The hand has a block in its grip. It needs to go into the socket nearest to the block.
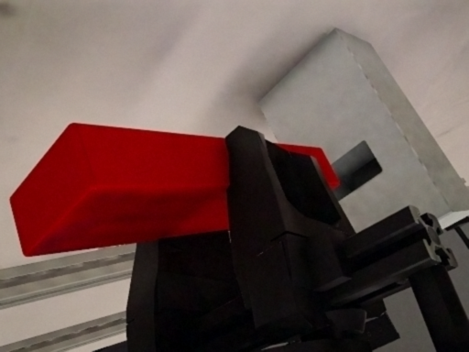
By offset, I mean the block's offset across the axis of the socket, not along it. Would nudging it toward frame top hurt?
No

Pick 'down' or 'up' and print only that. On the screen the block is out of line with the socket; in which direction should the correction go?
up

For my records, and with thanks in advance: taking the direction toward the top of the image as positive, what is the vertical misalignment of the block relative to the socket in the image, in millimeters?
-5 mm

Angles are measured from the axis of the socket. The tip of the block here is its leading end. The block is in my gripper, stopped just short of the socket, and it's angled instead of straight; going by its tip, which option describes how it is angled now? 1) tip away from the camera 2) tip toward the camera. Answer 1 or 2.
1

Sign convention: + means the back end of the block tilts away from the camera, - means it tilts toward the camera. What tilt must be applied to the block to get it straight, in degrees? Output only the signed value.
+3.8

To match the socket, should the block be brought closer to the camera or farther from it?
Farther

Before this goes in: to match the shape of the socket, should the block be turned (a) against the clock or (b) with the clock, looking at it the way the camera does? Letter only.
a

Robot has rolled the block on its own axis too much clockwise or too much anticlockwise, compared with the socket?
clockwise
